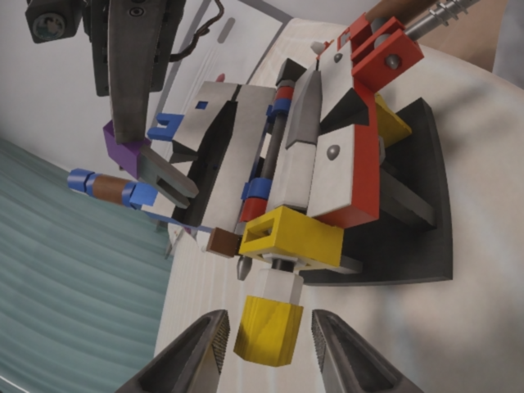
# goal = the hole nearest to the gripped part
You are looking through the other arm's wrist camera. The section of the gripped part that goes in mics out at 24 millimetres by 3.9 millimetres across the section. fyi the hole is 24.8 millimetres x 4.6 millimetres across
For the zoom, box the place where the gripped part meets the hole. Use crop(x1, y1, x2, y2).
crop(0, 60, 300, 360)
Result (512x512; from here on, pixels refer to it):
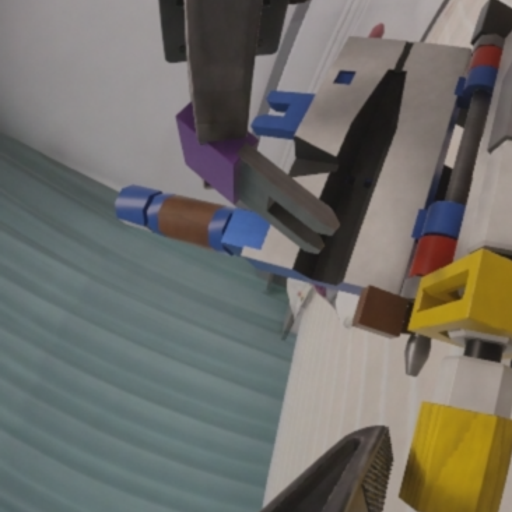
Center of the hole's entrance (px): [440, 292]
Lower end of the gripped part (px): [328, 240]
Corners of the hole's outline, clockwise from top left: [422, 288], [469, 269], [462, 298], [416, 312]
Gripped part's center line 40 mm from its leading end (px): [198, 136]
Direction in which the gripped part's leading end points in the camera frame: [0.77, 0.60, 0.21]
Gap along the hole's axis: 27 mm
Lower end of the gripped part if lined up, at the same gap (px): [327, 249]
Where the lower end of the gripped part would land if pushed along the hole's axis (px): [434, 282]
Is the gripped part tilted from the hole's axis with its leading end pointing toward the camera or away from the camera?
Toward
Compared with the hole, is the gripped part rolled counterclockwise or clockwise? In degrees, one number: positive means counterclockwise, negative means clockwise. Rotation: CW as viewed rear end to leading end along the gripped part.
0
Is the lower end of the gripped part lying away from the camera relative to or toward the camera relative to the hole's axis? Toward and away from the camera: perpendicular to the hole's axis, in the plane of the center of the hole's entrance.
Away
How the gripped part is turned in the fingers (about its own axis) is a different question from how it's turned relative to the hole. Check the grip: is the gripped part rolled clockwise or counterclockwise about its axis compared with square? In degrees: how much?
0 deg
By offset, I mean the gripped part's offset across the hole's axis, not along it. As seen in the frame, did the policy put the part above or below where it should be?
Above
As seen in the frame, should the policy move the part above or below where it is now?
Below
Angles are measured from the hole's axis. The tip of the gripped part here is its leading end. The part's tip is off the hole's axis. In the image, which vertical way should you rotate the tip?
Up
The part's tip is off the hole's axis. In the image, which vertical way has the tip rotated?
Down
